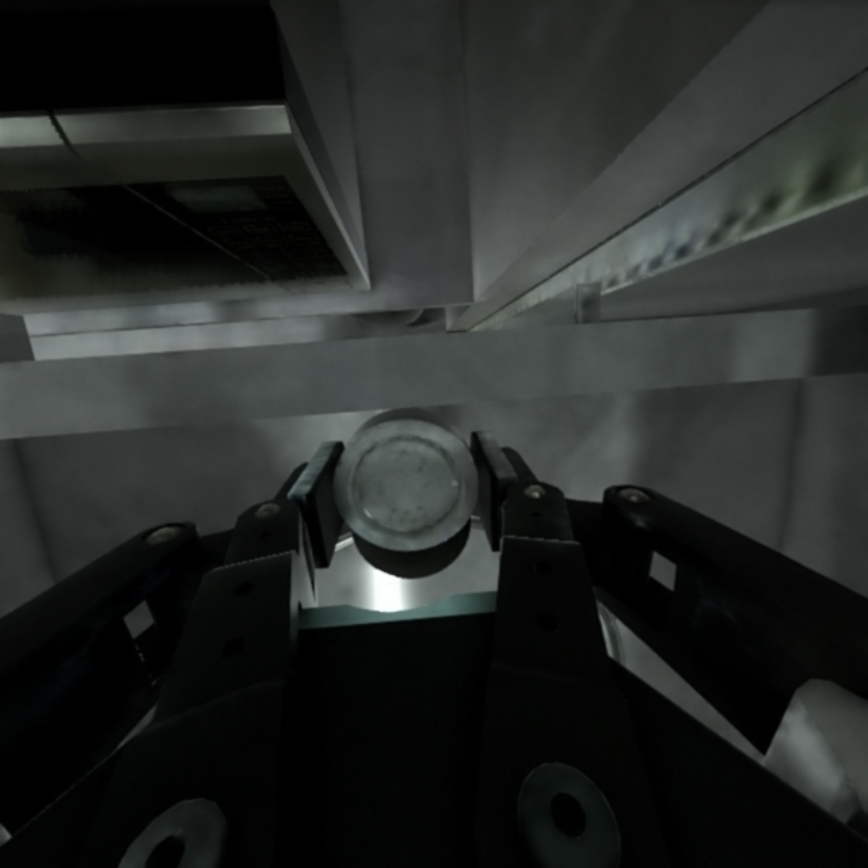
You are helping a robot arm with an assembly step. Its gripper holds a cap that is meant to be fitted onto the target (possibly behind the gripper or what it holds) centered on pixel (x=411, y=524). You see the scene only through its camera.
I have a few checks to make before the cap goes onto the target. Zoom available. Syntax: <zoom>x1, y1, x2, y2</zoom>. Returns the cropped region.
<zoom>200, 190, 670, 660</zoom>
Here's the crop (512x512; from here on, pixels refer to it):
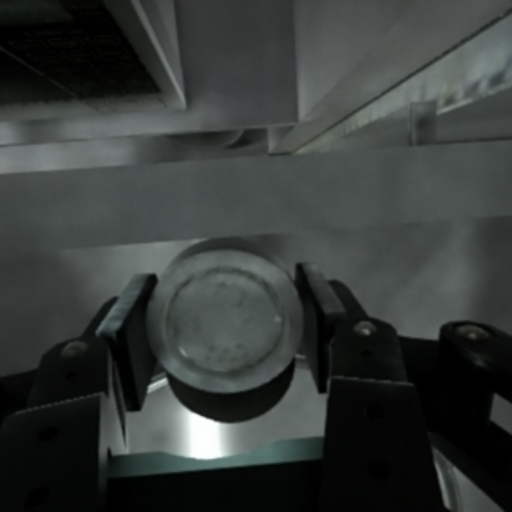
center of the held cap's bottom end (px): [227, 305]
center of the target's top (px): [230, 364]
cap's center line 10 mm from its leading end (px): [226, 321]
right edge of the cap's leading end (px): [297, 305]
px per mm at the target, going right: 3.2
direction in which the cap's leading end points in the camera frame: [-0.05, -0.32, 0.95]
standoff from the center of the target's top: 5 mm
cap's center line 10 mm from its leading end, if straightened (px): [227, 316]
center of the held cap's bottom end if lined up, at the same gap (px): [230, 371]
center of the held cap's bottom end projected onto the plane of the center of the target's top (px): [227, 300]
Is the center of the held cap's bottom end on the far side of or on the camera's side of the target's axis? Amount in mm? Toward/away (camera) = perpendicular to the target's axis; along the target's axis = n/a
camera's side, 20 mm
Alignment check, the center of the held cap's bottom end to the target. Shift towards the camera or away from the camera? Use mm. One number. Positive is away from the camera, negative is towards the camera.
20
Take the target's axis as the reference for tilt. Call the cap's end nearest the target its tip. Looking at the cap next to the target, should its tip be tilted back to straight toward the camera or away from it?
Its tip should be tilted back away from the camera.
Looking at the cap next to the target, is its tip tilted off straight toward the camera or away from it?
Its tip is tilted off toward the camera.
